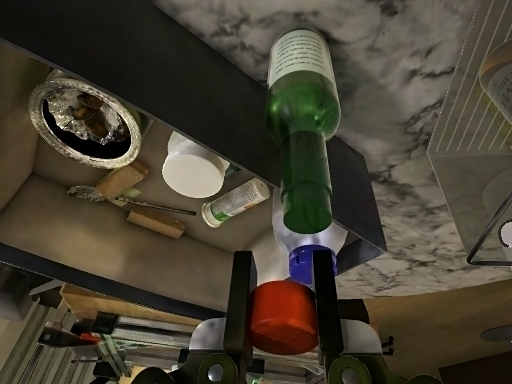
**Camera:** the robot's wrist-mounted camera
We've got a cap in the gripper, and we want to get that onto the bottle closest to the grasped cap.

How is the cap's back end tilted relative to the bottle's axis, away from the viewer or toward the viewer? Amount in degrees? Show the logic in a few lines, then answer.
If it were straight, the cap would be seen about 67° from end-on
It's seen about 59° from end-on
Its back end leans 67 - 59 = 8° toward the viewer, so its leading end points away from the viewer
=> toward, 8°
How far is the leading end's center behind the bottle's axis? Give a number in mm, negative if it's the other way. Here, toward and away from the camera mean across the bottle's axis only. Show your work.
Leading end at (283, 300), bottle at (307, 220)
Gap along the axis ≈ 39.5 mm
Pushed straight on, it lands at (284, 217)
Its miss has a component of 3.1 px toward the viewer
Scale that way ≈ 1.31 px/mm
Offset = 3.1 / 1.31 = 2.4 mm
=> -2.4
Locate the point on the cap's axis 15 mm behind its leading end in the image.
(282, 339)
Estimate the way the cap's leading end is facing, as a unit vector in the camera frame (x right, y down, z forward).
[0.08, -0.64, 0.77]
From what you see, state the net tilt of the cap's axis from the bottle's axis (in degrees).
8°
